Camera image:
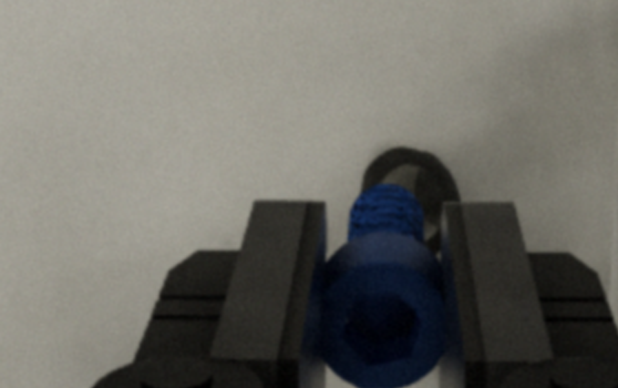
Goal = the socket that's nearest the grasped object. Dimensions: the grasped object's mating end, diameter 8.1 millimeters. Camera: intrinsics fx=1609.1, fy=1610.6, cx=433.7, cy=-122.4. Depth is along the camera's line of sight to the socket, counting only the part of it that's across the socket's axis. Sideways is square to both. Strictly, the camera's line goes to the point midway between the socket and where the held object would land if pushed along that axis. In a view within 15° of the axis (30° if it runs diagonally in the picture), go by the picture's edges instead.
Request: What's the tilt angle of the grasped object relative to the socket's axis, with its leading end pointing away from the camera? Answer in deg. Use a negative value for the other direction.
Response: +23

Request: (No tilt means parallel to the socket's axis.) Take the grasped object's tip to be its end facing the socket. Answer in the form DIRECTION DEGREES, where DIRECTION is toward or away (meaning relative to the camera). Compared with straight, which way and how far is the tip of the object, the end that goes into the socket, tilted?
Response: away 23

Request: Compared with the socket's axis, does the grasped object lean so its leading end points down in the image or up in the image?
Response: Up

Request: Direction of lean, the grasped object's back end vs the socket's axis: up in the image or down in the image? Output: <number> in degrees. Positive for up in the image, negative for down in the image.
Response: -19

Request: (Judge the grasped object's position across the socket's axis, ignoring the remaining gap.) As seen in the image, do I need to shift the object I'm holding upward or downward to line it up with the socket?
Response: upward

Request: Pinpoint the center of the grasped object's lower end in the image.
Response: (386, 217)

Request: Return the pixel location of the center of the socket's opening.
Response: (409, 204)

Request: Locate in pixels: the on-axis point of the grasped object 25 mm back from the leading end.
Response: (385, 311)

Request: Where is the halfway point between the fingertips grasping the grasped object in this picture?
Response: (383, 329)

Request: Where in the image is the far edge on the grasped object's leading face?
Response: (352, 233)

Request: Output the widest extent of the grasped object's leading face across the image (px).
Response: 75 px

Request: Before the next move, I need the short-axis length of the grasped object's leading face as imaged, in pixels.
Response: 71 px

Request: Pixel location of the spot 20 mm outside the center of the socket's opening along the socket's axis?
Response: (321, 232)

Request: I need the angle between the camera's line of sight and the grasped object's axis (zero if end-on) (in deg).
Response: 20°

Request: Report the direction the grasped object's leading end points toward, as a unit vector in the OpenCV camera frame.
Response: [-0.03, -0.15, 0.99]

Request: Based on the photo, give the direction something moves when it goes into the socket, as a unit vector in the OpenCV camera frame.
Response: [0.44, 0.04, 0.90]

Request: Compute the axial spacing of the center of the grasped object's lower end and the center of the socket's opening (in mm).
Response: 6.4 mm

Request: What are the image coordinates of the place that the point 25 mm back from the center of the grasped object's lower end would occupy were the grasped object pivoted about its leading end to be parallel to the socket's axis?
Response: (265, 256)

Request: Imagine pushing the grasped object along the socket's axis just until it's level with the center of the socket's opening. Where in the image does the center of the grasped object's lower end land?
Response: (412, 208)
